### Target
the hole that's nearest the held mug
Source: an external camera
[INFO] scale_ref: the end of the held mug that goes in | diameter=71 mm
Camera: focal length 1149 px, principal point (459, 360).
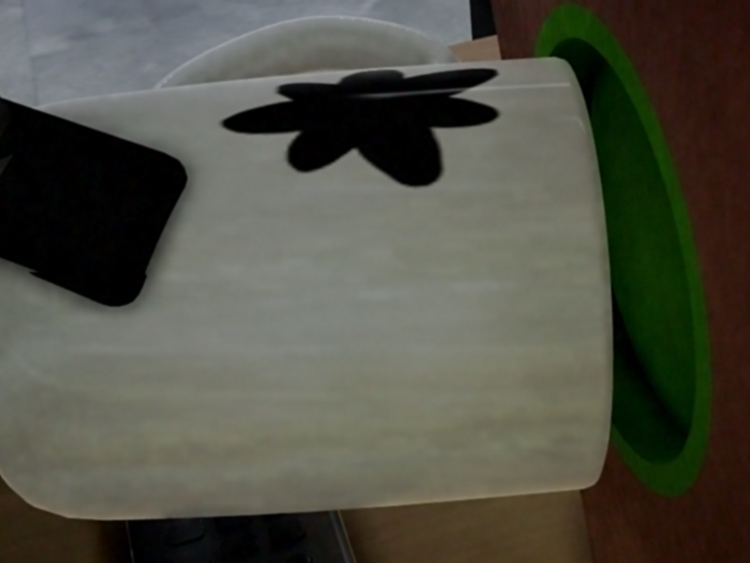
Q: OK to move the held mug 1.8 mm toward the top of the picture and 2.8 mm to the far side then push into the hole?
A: Not yet. Swing the held mug's rear end 9 deg toward the bottom of the picture and 6 deg to the near side, pivoting on its leading end. Then make that move, and push it straight in.
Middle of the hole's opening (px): (605, 256)
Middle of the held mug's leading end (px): (574, 275)
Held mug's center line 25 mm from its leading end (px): (425, 286)
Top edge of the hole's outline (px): (556, 44)
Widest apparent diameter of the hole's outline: 437 px
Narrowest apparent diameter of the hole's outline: 128 px
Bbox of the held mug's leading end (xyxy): [545, 57, 614, 485]
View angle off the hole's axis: 74 deg
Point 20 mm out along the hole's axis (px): (493, 283)
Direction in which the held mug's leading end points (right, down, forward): [1.00, -0.08, 0.04]
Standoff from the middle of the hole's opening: 6.7 mm
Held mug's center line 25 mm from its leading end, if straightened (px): (430, 309)
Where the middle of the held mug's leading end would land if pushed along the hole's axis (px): (612, 266)
